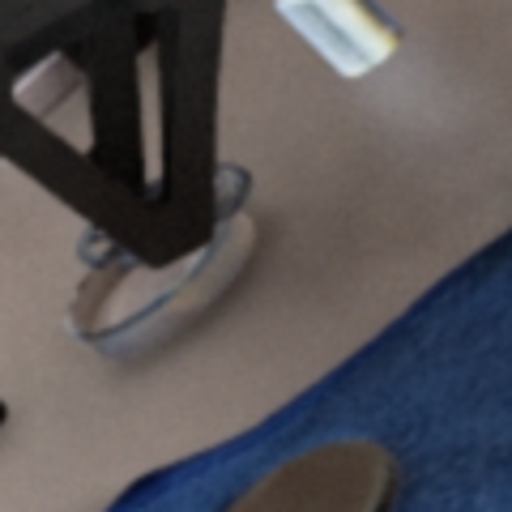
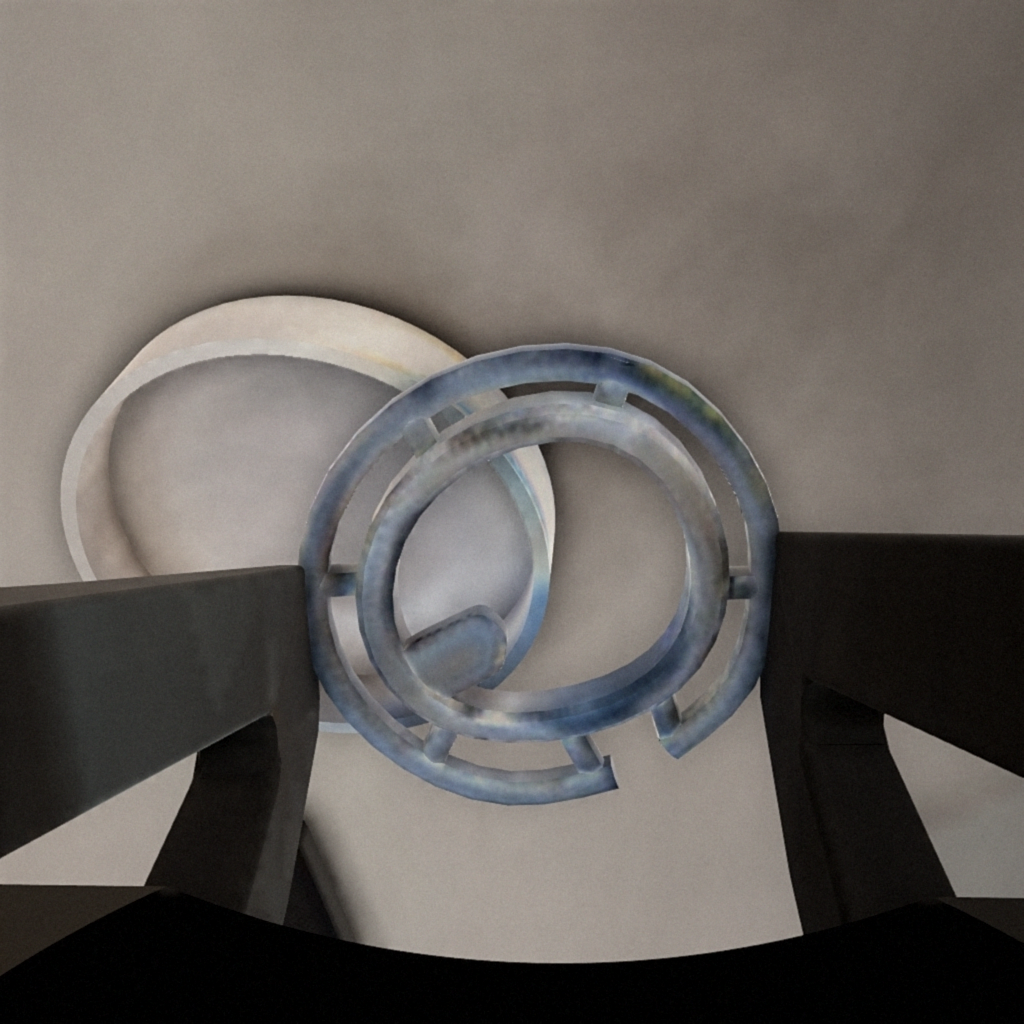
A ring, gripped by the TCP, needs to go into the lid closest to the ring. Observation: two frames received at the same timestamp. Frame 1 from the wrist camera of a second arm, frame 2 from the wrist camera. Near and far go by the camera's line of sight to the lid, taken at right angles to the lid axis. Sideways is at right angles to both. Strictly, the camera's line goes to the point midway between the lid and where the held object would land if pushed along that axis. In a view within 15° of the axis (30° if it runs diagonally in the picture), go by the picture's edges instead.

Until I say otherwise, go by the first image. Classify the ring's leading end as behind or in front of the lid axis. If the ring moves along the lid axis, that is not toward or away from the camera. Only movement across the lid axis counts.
In front
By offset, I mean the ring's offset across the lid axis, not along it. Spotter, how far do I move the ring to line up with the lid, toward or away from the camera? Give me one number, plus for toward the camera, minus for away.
-24.8 mm
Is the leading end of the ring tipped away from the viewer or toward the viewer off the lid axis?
Away
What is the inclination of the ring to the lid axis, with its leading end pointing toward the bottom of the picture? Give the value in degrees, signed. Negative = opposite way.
14
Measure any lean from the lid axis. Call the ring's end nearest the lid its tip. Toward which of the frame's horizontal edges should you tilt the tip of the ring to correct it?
Toward the top edge
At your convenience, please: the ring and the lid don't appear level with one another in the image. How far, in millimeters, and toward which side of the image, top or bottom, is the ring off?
Toward the top, 9.8 mm
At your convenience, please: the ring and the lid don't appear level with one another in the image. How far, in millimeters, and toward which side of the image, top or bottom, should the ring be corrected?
Toward the bottom, 9.8 mm
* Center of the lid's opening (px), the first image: [144, 263]
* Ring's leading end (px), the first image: [166, 222]
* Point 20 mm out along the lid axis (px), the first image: [87, 206]
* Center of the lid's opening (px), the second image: [303, 559]
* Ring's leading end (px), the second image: [546, 584]
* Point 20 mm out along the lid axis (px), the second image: [239, 709]
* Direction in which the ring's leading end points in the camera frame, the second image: [0.03, -0.38, 0.92]
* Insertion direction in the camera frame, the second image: [0.12, -0.59, 0.80]
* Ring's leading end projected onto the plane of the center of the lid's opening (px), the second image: [561, 491]
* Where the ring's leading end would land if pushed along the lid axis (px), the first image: [205, 261]
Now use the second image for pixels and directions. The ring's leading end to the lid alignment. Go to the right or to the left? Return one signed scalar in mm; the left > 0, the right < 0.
21.0
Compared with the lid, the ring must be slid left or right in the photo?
Left
